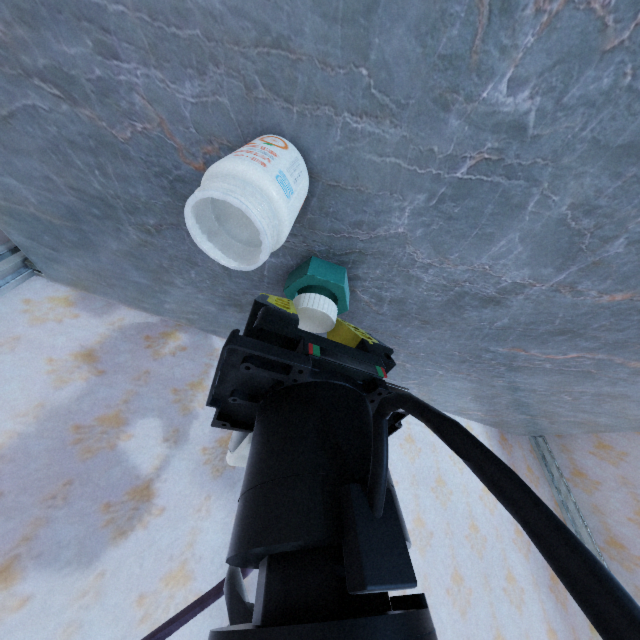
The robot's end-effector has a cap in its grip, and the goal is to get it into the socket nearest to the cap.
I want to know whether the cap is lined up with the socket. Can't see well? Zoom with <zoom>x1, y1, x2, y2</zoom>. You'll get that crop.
<zoom>280, 260, 380, 360</zoom>
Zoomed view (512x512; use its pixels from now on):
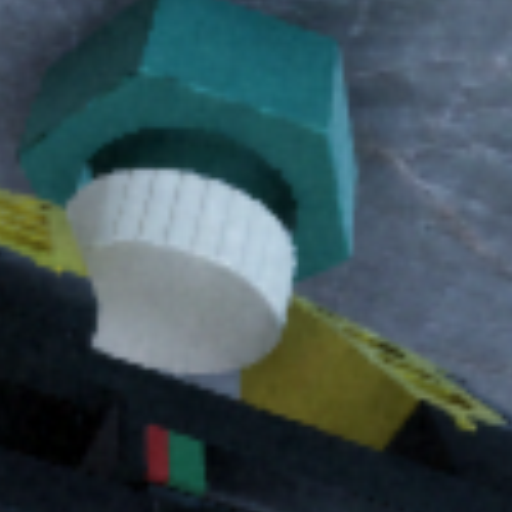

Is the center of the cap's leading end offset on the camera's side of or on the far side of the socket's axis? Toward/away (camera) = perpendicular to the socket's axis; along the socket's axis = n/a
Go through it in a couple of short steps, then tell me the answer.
Leading end at (178, 246), socket at (187, 210)
Gap along the axis ≈ 15.1 mm
Pushed straight in, it lands at (191, 185)
Its miss has a component of 24.9 px towards the camera
Scale that way ≈ 3.6 px/mm
Offset = 24.9 / 3.6 = 6.9 mm
=> Camera's side

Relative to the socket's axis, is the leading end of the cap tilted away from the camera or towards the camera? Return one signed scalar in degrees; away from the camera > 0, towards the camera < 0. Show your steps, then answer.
Leading end at (178, 246)
10 mm back along its center line: (167, 292)
If it were straight, that would be at (169, 289)
The difference has a component of 3.3 px away from the camera
At about 3.53 px/mm, that's 3.3 / 3.53 = 0.9 mm
Its rear end leans asin(0.9 / 10) = 5° that way, so its leading end points towards the camera
=> -5

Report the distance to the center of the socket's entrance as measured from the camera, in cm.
19.1 cm

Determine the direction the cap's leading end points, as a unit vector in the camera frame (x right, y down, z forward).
[0.18, -0.83, 0.53]

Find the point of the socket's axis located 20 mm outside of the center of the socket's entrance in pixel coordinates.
(170, 290)

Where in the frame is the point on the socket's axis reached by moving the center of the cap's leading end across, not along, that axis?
(174, 270)
